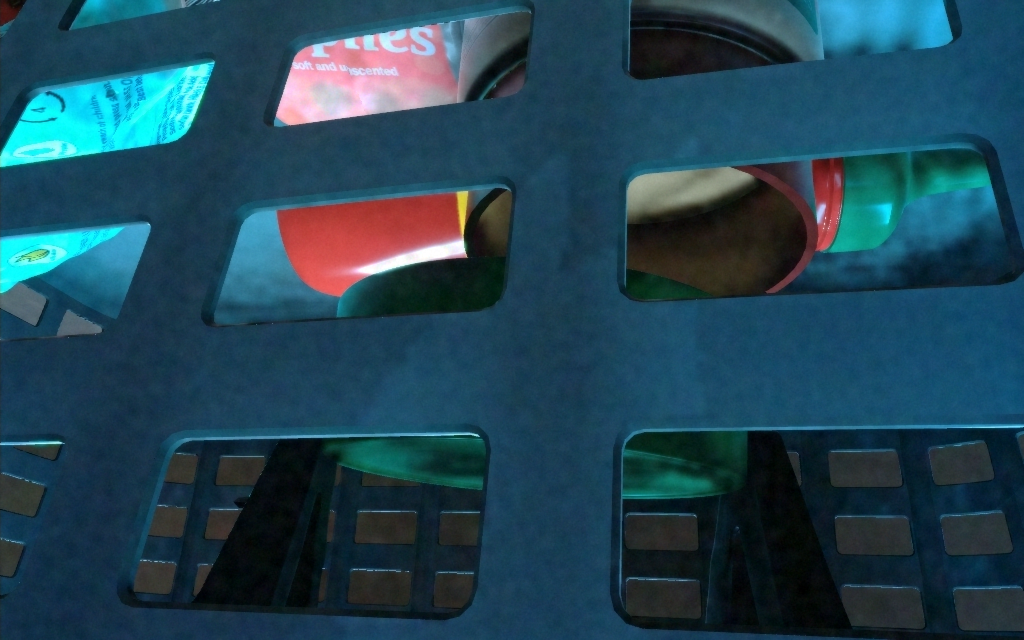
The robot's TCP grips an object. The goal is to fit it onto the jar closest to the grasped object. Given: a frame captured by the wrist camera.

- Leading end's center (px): [540, 331]
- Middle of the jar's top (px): [635, 253]
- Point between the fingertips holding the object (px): [534, 420]
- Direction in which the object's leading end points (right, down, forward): [0.08, -0.95, 0.30]
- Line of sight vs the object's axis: 73°
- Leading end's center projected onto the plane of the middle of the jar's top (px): [544, 259]
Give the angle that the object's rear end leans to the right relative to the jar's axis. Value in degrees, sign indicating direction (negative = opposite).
-1
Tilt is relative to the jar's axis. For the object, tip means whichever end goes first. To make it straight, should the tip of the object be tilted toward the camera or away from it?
The tip should be tilted 7° away from the camera.
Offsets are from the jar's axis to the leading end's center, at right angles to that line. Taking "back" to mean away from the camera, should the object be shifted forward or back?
forward
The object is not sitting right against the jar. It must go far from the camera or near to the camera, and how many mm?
Near to the camera, by 2.9 mm.
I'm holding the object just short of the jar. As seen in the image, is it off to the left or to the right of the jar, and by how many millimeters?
To the left, 15.7 mm
